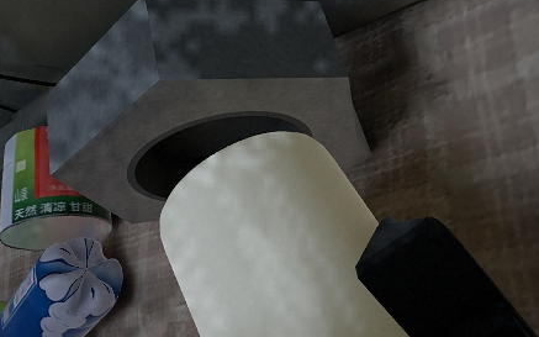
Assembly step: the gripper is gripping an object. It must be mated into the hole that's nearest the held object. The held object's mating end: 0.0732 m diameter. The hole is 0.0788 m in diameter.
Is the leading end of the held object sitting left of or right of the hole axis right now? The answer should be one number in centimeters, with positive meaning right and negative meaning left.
+0.49

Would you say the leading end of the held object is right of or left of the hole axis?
right

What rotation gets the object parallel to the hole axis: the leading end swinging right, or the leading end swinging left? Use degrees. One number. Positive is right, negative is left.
+14

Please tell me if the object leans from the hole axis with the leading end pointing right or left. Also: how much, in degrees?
left, 14°

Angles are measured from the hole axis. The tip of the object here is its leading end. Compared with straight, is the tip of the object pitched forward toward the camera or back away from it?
The tip is pitched back away from the camera.

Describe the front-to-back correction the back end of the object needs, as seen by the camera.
Leaning away from the camera

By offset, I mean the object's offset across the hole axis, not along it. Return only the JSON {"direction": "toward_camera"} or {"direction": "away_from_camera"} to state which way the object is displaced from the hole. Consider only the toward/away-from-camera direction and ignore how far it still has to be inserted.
{"direction": "toward_camera"}

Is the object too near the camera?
Yes

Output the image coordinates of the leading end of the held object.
(239, 184)

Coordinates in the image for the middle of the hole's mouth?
(223, 163)

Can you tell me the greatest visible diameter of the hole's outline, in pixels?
174 px

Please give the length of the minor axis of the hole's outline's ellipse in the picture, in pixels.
77 px

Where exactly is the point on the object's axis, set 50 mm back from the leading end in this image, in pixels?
(301, 295)

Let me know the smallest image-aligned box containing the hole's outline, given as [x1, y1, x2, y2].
[134, 115, 305, 200]

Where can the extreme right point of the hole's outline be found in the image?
(306, 143)

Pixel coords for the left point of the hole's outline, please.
(137, 183)

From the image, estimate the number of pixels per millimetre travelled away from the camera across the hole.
1.0

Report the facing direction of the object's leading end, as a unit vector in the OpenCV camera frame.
[-0.47, -0.74, 0.48]

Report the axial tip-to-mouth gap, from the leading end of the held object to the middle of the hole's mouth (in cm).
2.22 cm

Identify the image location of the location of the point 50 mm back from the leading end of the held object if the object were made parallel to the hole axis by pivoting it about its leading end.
(270, 310)

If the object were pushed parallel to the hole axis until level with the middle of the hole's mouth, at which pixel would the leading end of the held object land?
(228, 136)
